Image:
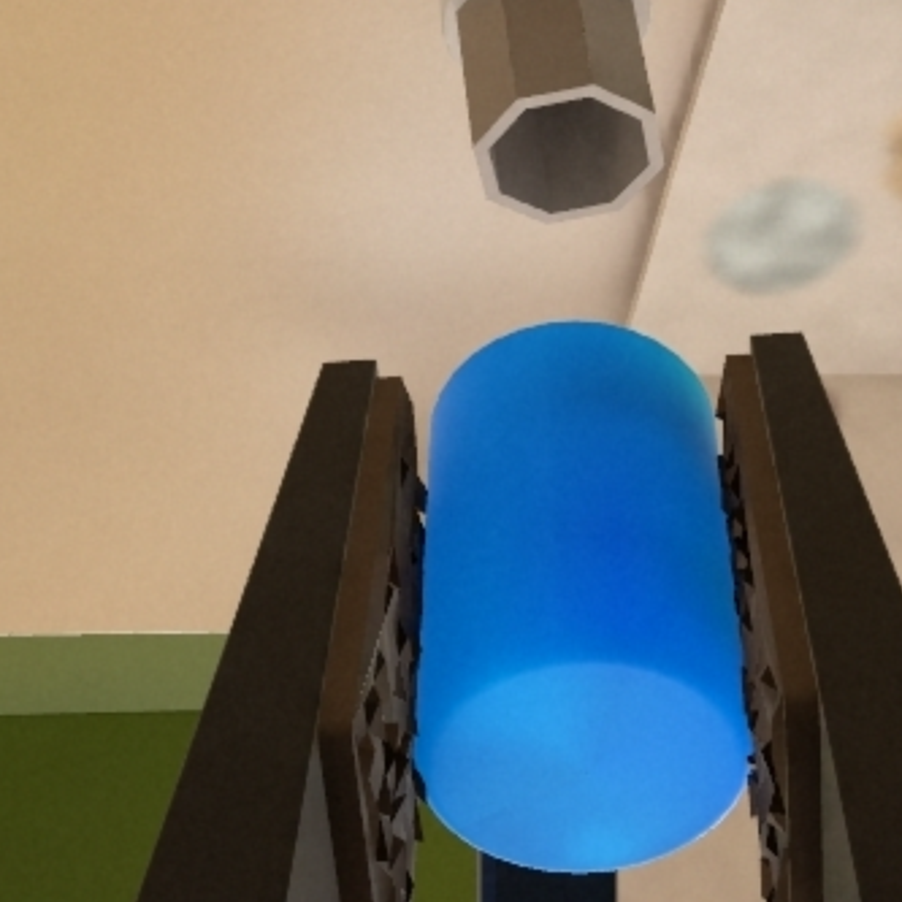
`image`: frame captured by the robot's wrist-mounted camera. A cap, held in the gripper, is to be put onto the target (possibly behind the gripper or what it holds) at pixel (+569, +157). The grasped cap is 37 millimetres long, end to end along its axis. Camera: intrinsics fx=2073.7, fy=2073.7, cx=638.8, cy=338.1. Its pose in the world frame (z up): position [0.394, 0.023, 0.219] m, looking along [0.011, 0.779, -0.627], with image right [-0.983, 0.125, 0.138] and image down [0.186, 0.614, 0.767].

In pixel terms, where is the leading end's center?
(573, 433)
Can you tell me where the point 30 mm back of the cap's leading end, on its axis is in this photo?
(582, 695)
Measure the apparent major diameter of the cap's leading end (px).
284 px
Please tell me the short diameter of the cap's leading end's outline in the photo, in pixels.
219 px
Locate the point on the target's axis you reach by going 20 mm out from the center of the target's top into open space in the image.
(595, 315)
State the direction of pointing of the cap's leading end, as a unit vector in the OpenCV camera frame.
[-0.05, -0.60, 0.80]
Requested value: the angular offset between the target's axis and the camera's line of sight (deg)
45.9 degrees
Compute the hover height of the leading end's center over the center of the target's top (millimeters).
34.9 mm
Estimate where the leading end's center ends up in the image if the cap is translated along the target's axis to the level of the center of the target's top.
(529, 140)
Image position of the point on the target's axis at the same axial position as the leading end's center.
(617, 447)
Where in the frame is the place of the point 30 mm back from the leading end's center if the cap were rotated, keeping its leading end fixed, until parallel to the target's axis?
(620, 750)
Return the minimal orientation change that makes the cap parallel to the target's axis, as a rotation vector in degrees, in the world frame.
[-14, -3, 0]
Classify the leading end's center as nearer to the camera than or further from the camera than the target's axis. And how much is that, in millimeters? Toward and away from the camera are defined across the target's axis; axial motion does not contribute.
nearer, 3.0 mm
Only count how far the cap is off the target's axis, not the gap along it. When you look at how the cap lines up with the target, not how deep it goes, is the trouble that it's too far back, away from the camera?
No
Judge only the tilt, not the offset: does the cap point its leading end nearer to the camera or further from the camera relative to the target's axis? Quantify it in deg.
further, 14.2 degrees
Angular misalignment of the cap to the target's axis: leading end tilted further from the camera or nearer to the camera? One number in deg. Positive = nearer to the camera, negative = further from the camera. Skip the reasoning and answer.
-14.2
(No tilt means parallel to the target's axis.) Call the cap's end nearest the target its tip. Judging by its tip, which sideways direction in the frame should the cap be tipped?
Left
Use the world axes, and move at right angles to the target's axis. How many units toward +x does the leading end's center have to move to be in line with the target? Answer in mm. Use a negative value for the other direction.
-3.4
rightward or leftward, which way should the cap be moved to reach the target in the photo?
rightward
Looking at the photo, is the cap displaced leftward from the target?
Yes
